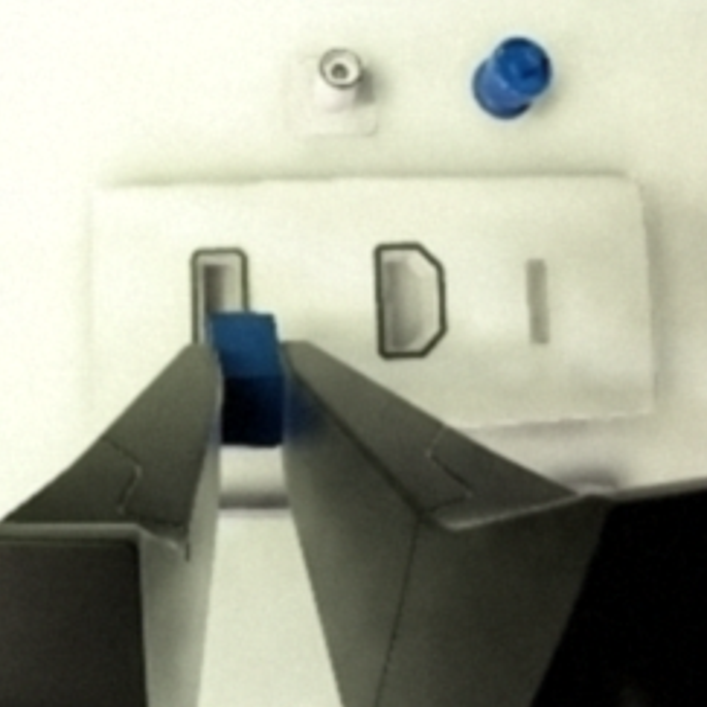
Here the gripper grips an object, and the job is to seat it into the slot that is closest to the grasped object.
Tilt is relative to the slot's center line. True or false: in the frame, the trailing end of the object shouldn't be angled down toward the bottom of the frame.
True

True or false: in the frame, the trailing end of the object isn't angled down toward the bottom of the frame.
False

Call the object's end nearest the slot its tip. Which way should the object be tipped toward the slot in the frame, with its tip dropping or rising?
dropping

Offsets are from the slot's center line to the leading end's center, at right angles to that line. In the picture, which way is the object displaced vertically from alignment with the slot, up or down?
Down

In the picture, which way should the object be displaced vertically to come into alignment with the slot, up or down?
Up

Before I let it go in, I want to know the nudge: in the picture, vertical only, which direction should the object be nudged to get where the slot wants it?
Up

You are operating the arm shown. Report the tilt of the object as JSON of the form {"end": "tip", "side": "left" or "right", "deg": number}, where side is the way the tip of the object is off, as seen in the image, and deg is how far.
{"end": "tip", "side": "left", "deg": 4}

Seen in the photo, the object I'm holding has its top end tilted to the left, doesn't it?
No

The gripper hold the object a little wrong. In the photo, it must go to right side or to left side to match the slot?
Left side

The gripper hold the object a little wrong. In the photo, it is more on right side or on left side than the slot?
Right side
